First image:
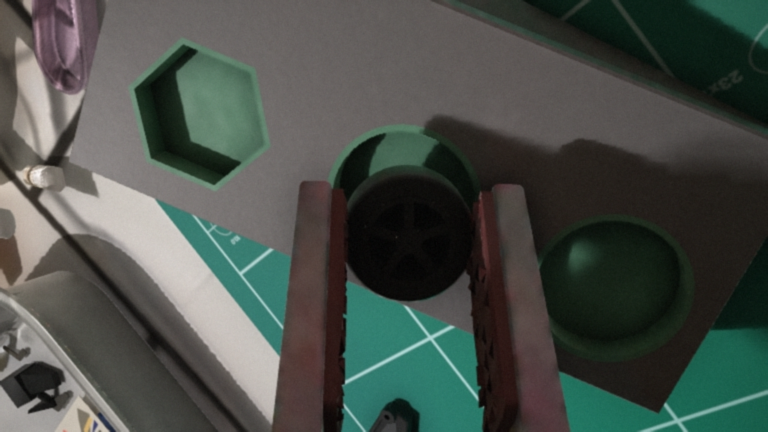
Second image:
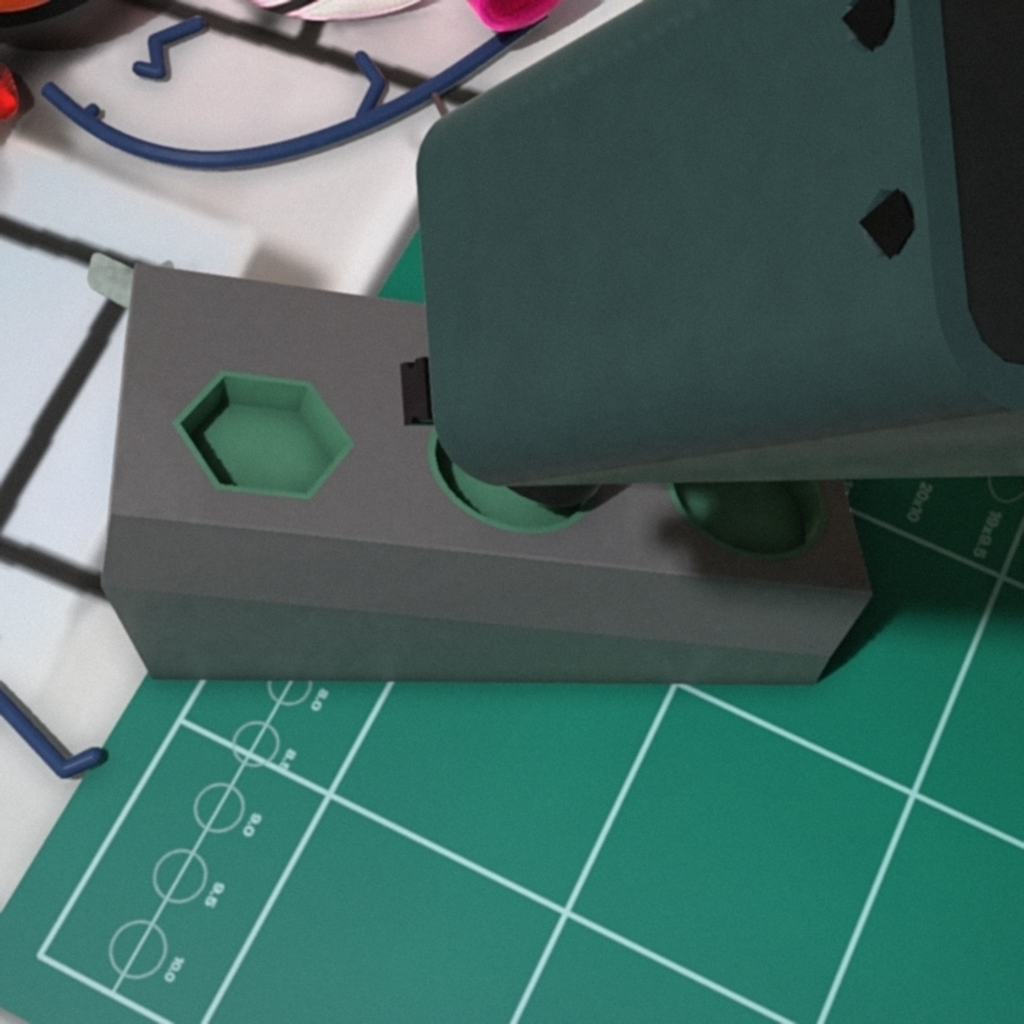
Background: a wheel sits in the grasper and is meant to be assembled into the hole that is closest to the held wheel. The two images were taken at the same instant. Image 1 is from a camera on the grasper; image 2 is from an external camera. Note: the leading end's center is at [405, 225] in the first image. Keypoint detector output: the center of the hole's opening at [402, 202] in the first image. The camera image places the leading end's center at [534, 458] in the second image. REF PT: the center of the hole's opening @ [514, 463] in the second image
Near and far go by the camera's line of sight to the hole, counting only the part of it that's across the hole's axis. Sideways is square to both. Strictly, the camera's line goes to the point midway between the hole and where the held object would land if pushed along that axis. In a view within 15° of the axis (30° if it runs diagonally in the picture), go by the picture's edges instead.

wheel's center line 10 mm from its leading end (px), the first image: [408, 239]
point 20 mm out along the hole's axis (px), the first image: [386, 234]
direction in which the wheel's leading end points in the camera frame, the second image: [-0.40, 0.69, 0.60]
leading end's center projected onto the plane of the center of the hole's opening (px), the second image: [527, 476]
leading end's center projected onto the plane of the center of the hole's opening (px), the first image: [408, 218]

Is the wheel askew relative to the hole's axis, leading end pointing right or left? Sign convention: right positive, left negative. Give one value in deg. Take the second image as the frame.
-6.1

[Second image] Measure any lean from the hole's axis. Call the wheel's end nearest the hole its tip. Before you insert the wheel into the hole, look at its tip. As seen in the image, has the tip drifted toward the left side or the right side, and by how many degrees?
The left side, 6.1 degrees

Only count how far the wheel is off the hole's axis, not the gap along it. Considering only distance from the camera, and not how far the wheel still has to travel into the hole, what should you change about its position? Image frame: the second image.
Move it farther from the camera

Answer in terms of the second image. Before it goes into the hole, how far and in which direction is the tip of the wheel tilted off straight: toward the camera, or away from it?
9.8° toward the camera

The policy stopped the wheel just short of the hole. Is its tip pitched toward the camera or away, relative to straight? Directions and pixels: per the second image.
Its tip is pitched toward the camera.

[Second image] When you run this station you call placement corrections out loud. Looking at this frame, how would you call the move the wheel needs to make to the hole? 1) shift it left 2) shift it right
1
